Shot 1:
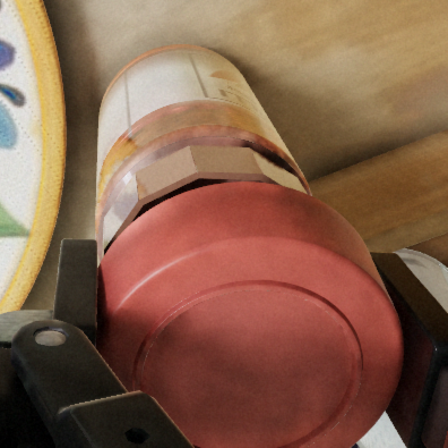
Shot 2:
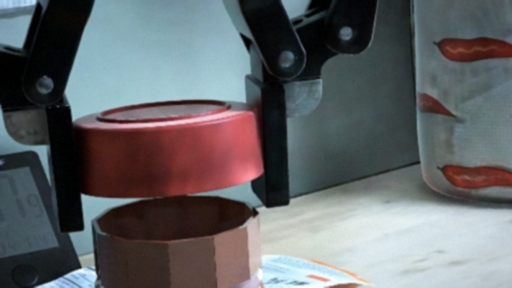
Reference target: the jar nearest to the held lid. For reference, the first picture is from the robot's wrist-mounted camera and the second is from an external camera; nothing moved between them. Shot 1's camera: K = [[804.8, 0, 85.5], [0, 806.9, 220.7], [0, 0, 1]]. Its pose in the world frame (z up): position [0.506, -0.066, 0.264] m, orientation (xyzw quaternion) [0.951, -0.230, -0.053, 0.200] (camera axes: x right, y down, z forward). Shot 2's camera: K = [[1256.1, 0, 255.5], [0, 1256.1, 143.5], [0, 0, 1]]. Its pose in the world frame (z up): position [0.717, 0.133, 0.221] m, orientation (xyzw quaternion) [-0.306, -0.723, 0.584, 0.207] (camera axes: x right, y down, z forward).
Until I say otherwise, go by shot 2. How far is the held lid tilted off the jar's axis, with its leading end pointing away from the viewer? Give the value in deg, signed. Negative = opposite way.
-5
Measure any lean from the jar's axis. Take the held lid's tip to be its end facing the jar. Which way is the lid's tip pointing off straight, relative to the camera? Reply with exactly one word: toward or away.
toward
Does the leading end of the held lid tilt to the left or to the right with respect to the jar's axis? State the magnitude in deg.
Right, 1°
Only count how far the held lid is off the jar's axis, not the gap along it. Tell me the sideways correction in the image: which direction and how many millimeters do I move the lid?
Right, 0.9 mm
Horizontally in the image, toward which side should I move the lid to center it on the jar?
The right.
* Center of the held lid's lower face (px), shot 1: [231, 311]
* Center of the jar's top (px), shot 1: [218, 281]
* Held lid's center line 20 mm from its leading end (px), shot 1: [248, 377]
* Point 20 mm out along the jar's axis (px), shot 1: [233, 332]
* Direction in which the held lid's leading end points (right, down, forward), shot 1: [0.01, -0.48, 0.88]
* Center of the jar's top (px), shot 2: [175, 216]
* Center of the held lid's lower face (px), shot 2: [169, 178]
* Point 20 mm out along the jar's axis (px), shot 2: [170, 151]
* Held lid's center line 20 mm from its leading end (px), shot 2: [163, 111]
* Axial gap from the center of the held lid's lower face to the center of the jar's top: 11.7 mm
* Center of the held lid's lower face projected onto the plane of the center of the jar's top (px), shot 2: [172, 216]
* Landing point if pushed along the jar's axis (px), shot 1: [222, 282]
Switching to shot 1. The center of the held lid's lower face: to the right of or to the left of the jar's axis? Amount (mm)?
Right, 0.7 mm
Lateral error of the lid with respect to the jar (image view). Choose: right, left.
Right
